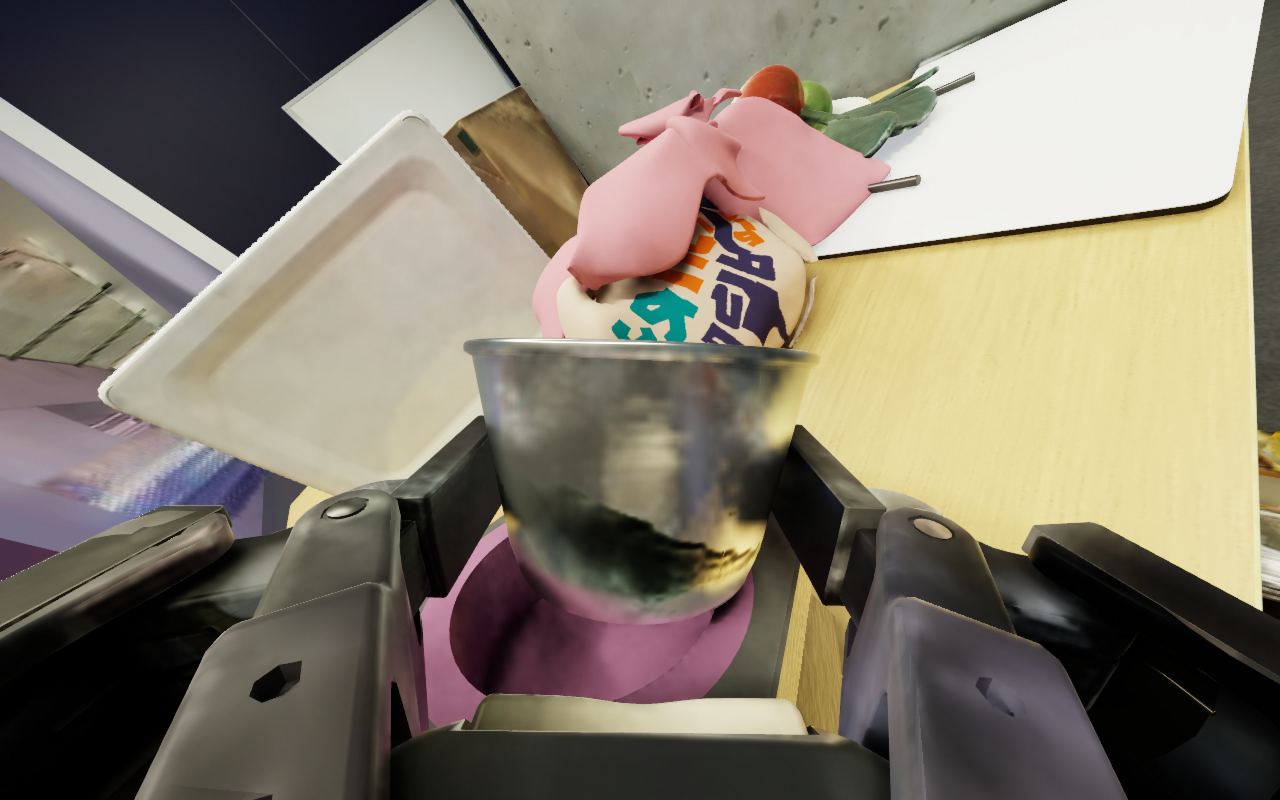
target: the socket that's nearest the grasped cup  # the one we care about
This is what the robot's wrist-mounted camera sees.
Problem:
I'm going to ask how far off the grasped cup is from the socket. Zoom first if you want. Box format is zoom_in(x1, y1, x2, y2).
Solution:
zoom_in(260, 50, 1010, 800)
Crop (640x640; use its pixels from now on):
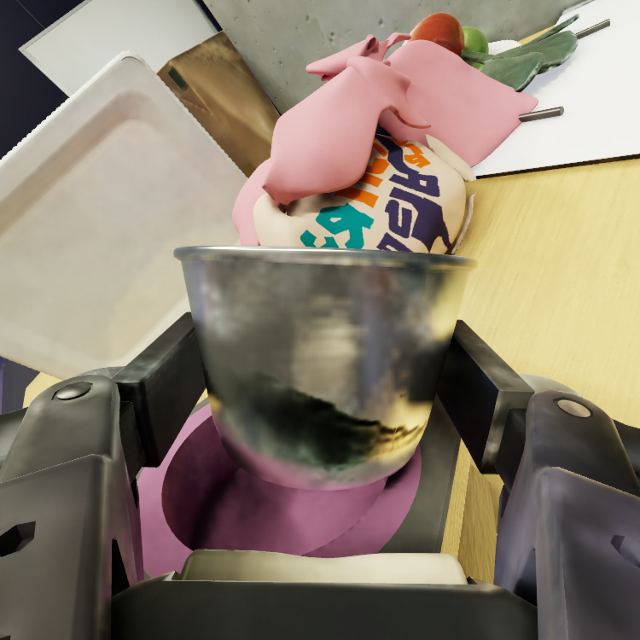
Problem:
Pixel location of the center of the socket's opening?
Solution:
[281, 444]
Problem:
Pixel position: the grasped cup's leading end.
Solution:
[319, 429]
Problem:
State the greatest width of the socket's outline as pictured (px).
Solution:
240 px
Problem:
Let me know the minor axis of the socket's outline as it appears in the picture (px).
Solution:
168 px
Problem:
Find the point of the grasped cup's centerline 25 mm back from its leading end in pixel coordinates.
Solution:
[322, 349]
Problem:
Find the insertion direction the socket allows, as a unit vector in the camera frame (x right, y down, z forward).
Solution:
[0.12, 0.95, 0.29]
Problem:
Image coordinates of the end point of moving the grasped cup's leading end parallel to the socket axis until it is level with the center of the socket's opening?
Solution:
[322, 450]
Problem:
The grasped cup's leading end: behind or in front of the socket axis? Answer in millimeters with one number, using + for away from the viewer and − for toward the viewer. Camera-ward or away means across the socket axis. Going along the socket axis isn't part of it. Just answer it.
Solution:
-6.8
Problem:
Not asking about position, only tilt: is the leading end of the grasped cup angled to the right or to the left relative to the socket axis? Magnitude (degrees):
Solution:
left, 11°
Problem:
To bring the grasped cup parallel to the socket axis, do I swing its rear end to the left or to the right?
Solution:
left
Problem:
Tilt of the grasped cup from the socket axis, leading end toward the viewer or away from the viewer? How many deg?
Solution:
toward, 10°
